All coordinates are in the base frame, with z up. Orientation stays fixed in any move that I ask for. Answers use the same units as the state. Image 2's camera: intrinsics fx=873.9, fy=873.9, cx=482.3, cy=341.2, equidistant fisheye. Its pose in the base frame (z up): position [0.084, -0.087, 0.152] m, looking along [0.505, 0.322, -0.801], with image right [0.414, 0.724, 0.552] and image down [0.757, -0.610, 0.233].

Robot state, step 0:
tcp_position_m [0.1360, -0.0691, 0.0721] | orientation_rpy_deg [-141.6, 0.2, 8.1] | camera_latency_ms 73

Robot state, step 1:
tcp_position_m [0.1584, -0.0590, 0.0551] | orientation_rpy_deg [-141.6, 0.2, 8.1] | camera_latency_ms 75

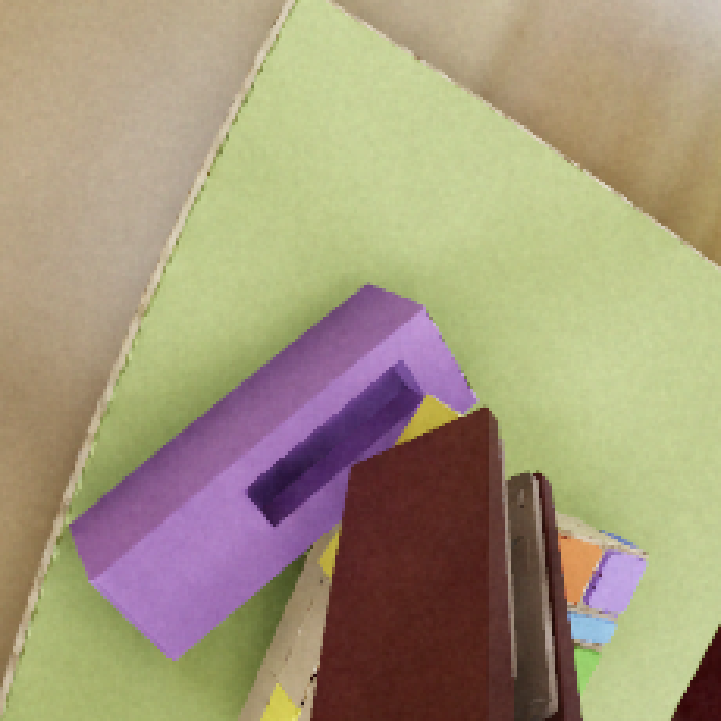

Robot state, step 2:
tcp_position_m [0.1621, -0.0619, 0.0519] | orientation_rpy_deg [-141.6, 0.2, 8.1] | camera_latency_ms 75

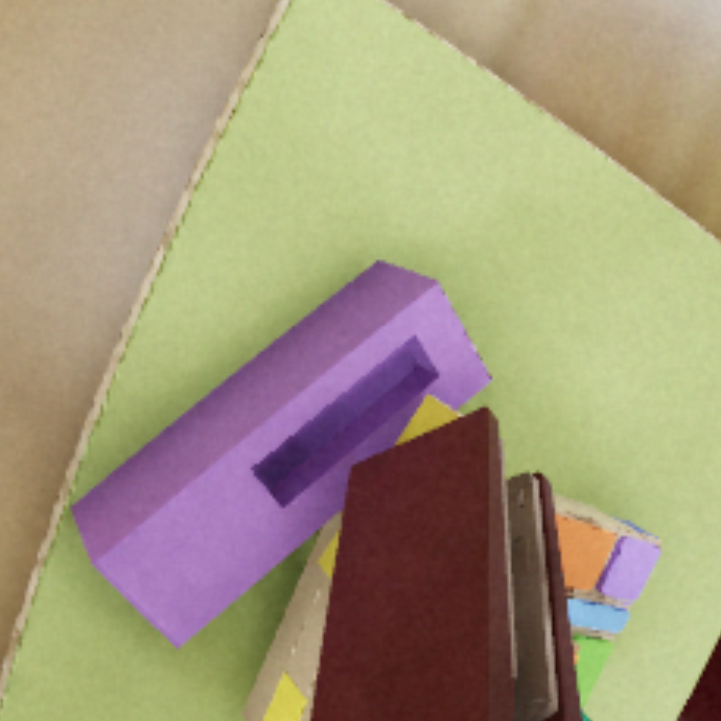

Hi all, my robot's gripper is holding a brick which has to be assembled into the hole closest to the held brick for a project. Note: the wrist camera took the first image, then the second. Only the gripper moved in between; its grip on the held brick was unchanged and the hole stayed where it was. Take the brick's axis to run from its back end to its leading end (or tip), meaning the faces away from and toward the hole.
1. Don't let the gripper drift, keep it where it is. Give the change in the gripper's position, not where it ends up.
[0.0000, 0.0000, 0.0000]
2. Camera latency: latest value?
75 ms
